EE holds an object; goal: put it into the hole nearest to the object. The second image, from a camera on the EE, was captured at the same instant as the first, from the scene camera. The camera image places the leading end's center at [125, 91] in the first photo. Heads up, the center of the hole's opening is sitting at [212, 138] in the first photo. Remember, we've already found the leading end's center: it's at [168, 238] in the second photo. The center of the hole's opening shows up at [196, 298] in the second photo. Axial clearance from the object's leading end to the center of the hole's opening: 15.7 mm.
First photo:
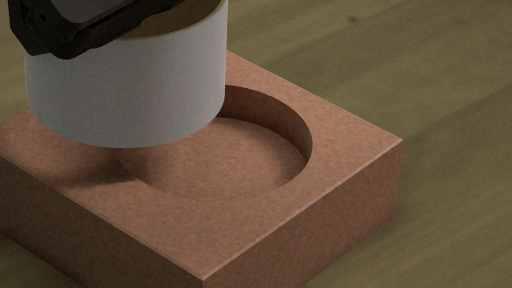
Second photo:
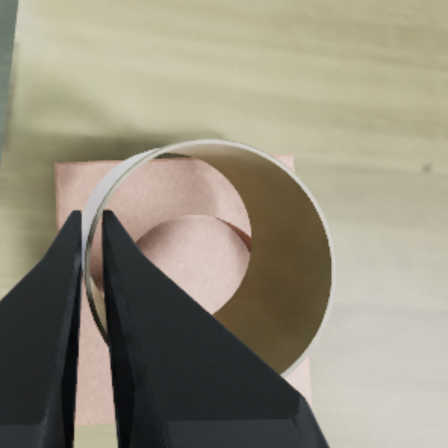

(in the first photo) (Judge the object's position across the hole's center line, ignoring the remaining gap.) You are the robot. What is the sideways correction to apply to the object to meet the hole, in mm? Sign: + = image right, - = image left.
+35.5 mm
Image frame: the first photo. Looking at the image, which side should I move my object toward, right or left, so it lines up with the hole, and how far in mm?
Right, 35.5 mm
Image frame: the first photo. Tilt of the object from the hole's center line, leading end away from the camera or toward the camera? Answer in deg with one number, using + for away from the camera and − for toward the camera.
-1
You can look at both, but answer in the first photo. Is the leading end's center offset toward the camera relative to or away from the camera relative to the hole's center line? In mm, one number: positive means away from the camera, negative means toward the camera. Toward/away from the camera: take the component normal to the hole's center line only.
+10.1
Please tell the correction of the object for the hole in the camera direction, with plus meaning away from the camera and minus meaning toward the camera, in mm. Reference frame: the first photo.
-10.1 mm
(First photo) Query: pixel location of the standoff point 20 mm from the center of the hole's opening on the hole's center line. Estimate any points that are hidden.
[214, 98]
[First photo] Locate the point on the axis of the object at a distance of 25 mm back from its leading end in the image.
[125, 37]
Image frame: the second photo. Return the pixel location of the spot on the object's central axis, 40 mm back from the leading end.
[203, 260]
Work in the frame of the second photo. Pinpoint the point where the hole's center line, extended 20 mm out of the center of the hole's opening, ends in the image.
[213, 315]
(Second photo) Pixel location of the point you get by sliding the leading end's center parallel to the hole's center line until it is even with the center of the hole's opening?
[159, 232]
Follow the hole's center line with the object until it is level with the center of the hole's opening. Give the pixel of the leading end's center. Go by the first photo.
[125, 123]
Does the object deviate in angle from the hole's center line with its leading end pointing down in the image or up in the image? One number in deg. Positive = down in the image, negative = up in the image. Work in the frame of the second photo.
+1
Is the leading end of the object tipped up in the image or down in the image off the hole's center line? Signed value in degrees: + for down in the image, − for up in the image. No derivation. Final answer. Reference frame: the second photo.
+1
